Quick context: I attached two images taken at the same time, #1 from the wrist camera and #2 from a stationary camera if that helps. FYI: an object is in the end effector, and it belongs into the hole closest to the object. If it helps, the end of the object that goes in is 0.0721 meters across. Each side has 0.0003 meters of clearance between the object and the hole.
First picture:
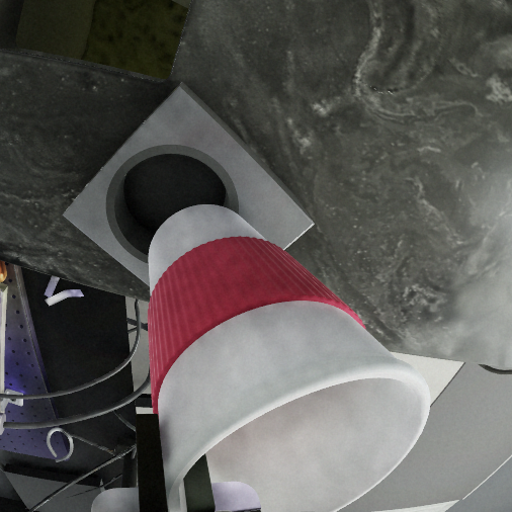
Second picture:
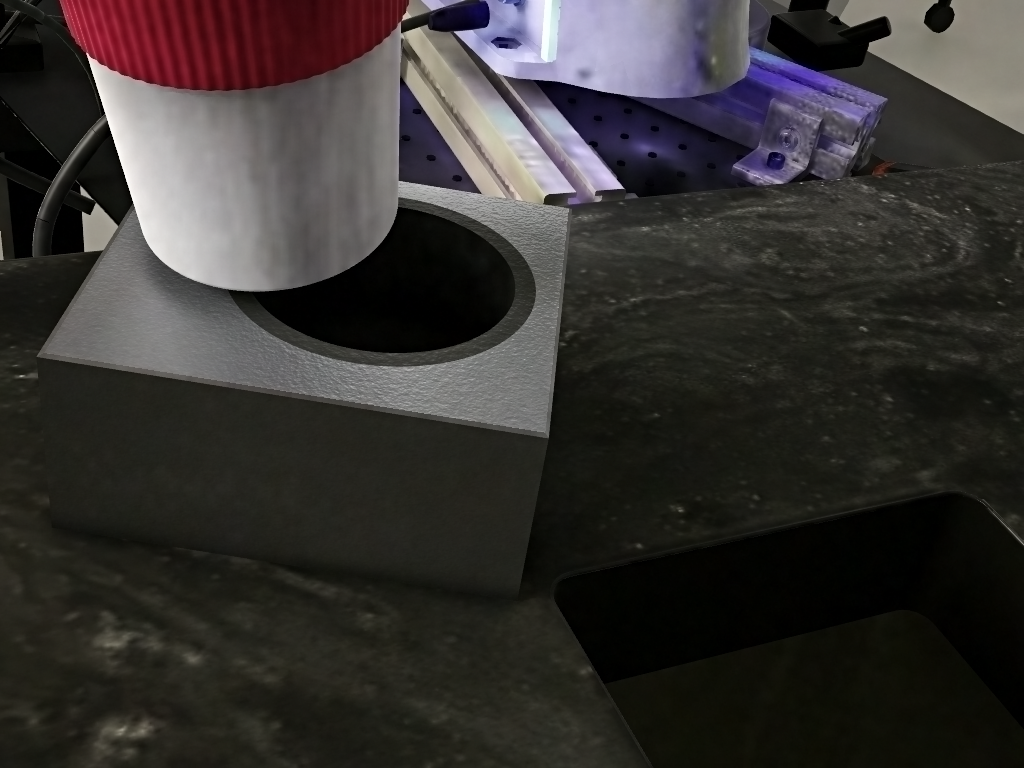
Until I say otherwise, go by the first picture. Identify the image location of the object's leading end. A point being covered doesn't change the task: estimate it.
(202, 255)
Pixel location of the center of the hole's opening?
(171, 210)
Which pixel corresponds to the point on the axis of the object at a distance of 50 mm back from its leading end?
(222, 296)
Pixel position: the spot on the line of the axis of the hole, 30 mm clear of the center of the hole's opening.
(168, 230)
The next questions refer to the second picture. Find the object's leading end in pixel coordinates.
(271, 209)
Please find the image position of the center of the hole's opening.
(382, 273)
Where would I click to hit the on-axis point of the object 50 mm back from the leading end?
(247, 46)
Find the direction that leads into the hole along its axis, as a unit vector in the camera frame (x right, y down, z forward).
[-0.13, 0.79, 0.60]
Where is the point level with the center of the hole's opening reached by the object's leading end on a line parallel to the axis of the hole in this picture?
(270, 245)
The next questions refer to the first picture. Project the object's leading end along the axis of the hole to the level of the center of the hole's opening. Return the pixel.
(202, 247)
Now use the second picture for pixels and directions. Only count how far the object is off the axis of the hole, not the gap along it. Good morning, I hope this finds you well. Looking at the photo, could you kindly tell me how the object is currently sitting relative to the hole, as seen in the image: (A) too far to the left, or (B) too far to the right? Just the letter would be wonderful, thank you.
A
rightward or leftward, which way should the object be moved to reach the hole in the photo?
rightward
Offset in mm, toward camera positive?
-9.9 mm
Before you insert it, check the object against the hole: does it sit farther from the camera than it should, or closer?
Farther
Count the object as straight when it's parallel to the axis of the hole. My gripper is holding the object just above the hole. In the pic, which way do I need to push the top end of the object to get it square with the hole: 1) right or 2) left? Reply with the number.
1
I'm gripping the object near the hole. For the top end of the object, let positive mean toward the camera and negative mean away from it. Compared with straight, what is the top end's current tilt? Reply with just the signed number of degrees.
8
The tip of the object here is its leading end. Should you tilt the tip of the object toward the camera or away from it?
toward
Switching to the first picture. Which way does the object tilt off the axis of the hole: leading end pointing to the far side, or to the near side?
Far side
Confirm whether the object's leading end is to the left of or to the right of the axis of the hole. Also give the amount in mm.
Right, 20.4 mm
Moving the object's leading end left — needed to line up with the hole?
Yes
